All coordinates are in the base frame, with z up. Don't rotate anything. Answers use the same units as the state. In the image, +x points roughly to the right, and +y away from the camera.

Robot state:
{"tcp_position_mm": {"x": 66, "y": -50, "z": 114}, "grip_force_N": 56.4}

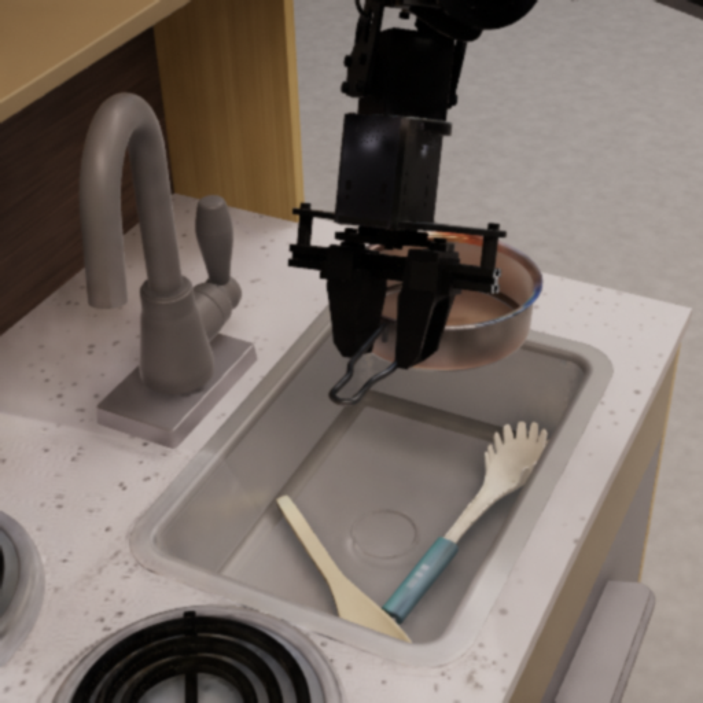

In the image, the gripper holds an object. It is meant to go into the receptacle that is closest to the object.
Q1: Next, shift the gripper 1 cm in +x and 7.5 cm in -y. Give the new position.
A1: {"x": 76, "y": -125, "z": 114}

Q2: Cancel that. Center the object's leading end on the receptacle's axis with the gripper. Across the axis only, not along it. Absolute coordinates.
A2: {"x": 39, "y": -38, "z": 114}
